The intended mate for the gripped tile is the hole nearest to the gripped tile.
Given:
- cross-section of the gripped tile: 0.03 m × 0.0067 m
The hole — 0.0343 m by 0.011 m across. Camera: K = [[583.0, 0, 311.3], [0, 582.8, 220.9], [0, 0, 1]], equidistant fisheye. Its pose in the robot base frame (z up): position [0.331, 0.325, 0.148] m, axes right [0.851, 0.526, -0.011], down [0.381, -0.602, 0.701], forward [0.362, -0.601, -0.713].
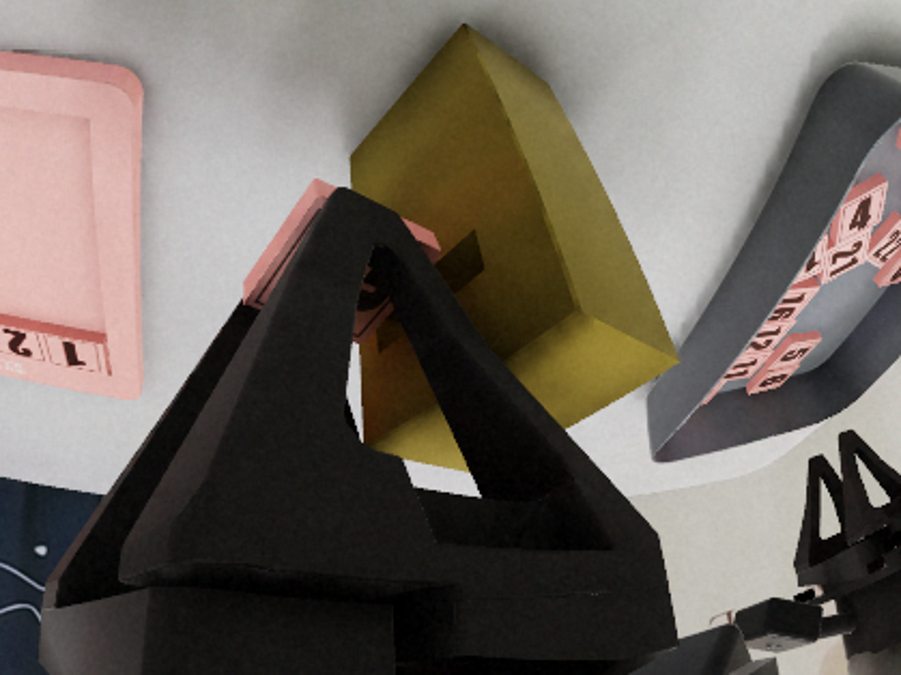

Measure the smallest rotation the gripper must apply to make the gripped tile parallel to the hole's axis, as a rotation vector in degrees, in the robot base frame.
[0, -1, 0]

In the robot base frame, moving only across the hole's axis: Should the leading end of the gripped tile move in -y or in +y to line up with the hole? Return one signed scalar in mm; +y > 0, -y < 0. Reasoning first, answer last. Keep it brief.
Move down in the image ≈ -1.5 mm, along [0.00, -0.73, 0.68]
Move away from the camera ≈ -5.8 mm, along [0.00, -0.68, -0.73]
y: -1.5 × -0.73 + -5.8 × -0.68 = 5.0 mm
=> +5.0

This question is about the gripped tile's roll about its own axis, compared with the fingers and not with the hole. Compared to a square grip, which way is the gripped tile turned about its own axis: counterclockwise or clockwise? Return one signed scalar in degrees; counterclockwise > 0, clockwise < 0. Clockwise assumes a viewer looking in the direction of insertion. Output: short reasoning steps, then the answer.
Across its leading end, its midline runs from (359, 334) to (439, 242)
Square in the fingers, that would run from (357, 325) to (442, 252)
So it's rolled about 11° counterclockwise
=> +11

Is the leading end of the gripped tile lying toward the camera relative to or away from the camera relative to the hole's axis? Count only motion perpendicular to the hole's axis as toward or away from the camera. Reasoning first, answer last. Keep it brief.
Leading end at (397, 291), hole at (424, 295)
Gap along the axis ≈ 3.1 mm
Pushed straight in, it lands at (408, 296)
Its miss has a component of 14.7 px away from the camera
Scale that way ≈ 2.55 px/mm
Offset = 14.7 / 2.55 = 5.8 mm
=> Away

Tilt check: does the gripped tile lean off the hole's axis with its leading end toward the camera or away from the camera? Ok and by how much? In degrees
Away, 1°

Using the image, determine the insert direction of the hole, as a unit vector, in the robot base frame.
[1.00, 0.00, 0.00]

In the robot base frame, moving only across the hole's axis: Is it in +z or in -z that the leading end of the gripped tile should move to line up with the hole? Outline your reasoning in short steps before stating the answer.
Move down in the image ≈ -1.5 mm, along [0.00, -0.73, 0.68]
Move away from the camera ≈ -5.8 mm, along [0.00, -0.68, -0.73]
z: -1.5 × 0.68 + -5.8 × -0.73 = 3.2 mm
=> +z

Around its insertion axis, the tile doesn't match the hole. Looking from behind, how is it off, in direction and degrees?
Counter-clockwise by 11°

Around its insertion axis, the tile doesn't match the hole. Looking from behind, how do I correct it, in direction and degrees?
Clockwise by 11°

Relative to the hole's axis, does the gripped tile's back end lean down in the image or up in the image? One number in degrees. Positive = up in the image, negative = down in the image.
-1
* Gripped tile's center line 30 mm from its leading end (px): (276, 243)
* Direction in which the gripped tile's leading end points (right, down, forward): [0.85, 0.36, 0.38]
